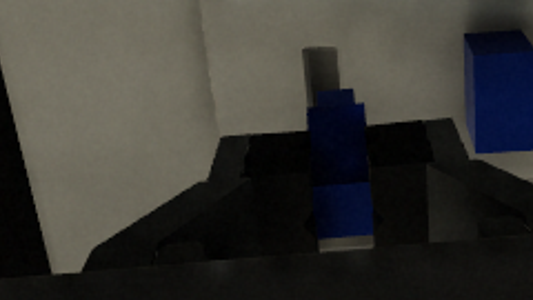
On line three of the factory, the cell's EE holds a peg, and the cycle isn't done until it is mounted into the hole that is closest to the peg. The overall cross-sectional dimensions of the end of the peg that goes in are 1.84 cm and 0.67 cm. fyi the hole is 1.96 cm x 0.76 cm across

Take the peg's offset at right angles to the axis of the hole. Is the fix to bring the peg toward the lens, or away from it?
Away from the lens, 1.0 mm.
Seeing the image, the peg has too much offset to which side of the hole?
The right
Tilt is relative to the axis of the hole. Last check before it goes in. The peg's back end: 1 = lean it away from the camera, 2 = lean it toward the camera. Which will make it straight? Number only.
2
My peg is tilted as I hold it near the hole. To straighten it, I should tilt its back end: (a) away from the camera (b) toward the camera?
b
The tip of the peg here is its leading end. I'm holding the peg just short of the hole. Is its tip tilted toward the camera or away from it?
Toward the camera.
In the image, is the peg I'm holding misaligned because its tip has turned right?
No
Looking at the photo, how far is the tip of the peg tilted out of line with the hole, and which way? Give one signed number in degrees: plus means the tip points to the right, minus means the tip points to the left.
-4°
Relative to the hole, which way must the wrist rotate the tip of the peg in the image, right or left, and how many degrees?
Right, 4 degrees
